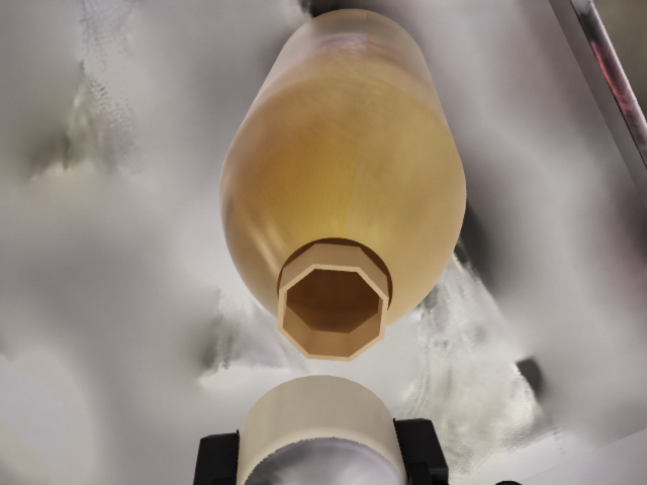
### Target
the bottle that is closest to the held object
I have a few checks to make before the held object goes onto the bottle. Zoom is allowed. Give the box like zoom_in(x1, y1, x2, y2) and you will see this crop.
zoom_in(80, 105, 460, 485)
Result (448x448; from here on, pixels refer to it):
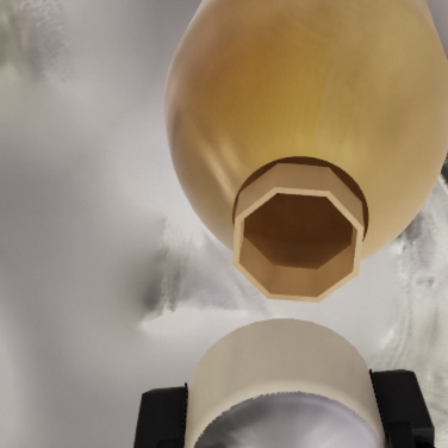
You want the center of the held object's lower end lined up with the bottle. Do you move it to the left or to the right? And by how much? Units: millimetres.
Right, 1.6 mm
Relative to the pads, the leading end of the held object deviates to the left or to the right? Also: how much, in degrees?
Right, 1 degree
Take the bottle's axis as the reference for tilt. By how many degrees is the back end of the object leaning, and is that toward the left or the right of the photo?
5°, toward the right.
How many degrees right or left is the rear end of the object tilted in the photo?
5° right.
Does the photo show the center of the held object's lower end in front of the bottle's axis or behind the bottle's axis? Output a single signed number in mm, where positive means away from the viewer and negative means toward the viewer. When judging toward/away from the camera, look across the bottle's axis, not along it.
14.9
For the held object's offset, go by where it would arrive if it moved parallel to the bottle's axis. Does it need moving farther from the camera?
No.
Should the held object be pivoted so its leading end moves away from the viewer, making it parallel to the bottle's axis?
No
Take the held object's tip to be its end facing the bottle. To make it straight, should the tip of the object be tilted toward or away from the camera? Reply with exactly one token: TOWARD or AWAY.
TOWARD
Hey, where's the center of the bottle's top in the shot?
x=297, y=246
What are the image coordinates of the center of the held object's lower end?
x=280, y=396
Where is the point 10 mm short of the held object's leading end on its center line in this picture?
x=283, y=427
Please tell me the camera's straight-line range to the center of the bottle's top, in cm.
20.1 cm
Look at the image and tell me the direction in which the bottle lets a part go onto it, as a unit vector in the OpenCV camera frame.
[0.04, -0.41, 0.91]
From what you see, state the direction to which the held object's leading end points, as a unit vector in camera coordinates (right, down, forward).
[-0.05, -0.34, 0.94]
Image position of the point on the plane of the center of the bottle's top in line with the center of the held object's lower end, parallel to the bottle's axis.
x=287, y=301
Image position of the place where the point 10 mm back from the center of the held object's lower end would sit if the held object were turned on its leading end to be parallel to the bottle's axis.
x=278, y=430
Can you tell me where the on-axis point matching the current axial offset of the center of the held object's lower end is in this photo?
x=293, y=334
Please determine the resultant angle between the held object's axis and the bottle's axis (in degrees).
6 degrees
